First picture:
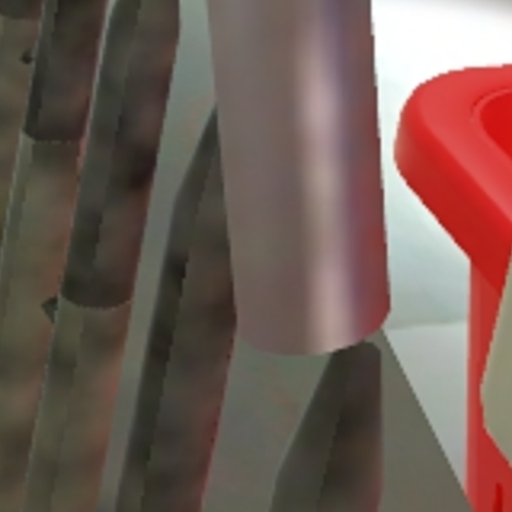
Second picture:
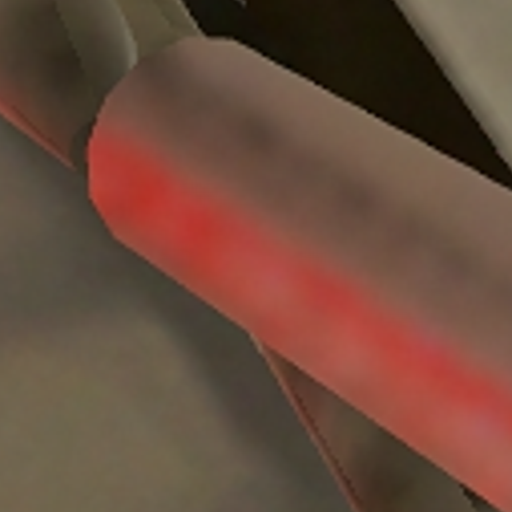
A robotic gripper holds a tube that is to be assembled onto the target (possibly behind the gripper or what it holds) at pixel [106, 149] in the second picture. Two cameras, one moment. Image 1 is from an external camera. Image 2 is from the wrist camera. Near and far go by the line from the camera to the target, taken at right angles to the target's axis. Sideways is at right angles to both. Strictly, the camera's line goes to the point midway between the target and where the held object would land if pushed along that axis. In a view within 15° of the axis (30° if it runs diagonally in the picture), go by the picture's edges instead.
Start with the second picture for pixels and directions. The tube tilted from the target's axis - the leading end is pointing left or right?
left

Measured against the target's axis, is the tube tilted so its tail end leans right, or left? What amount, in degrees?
right, 14°

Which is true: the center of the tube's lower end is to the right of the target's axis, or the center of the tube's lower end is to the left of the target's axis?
right

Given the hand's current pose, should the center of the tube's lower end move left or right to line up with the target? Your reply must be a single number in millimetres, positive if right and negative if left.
-4

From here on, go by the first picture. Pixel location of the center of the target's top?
(357, 351)

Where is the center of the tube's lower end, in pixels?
(314, 314)

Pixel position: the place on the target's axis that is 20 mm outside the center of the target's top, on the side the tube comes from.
(405, 133)

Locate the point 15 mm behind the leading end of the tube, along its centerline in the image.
(301, 151)

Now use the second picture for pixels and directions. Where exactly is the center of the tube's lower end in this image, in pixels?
(192, 148)

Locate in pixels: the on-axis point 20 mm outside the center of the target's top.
(204, 329)

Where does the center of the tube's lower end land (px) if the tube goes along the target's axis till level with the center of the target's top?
(179, 126)

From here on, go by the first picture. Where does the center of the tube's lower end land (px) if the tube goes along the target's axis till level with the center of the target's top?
(308, 343)

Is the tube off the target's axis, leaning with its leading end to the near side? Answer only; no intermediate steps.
no

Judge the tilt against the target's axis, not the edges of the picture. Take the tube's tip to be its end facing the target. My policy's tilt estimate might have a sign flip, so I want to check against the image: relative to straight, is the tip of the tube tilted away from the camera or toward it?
The tip is tilted away from the camera.

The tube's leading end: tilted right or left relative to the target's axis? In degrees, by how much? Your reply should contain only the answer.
right, 14°

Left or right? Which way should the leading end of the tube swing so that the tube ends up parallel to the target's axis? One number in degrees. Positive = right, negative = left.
-14
